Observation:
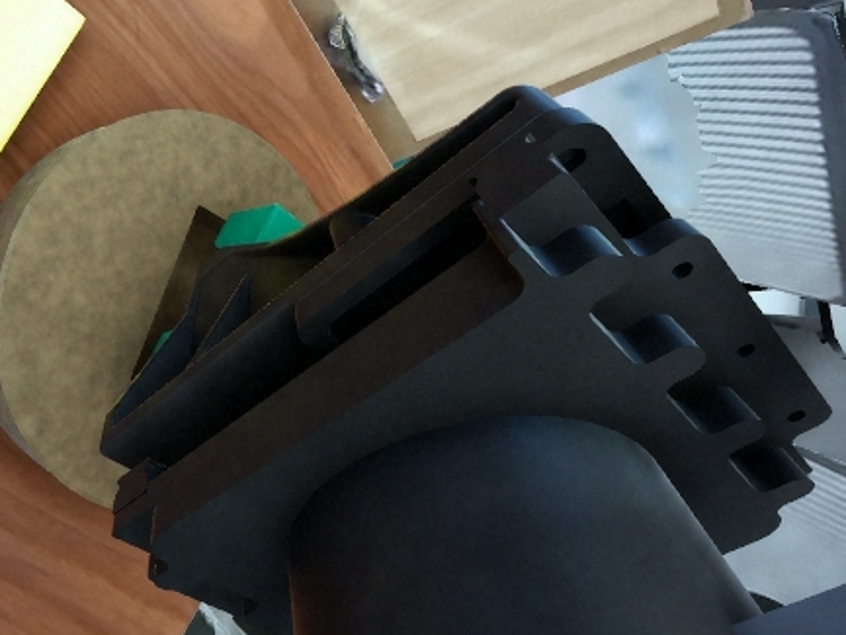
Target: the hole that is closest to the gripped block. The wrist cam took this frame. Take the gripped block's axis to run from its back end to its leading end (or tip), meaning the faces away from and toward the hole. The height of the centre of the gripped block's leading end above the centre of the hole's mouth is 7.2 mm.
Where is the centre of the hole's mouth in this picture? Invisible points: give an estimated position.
(201, 304)
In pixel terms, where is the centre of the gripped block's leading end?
(221, 308)
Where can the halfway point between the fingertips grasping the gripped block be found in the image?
(247, 282)
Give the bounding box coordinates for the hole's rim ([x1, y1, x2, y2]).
[129, 204, 261, 407]
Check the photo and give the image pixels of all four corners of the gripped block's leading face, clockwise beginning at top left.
(230, 211), (288, 256), (212, 410), (141, 369)
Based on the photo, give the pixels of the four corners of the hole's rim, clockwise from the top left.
(198, 204), (261, 241), (204, 407), (129, 380)
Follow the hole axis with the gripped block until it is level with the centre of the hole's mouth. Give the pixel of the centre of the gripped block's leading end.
(209, 306)
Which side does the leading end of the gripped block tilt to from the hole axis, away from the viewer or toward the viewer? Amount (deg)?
Away, 8 deg
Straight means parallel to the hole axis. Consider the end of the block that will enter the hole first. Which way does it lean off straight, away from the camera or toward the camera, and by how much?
Away from the camera, 8°
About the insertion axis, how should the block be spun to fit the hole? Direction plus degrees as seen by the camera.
CCW 9°
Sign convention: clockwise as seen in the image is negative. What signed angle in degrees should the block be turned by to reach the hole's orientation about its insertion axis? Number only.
9
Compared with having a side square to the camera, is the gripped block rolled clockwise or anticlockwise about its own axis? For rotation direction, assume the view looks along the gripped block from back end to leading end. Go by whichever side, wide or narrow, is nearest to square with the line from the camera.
Clockwise
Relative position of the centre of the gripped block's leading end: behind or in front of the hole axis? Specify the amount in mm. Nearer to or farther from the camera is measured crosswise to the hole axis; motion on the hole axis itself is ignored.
Behind, 3.3 mm
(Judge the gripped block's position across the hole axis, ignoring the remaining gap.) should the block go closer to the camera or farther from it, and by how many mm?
closer to the camera, 3.3 mm
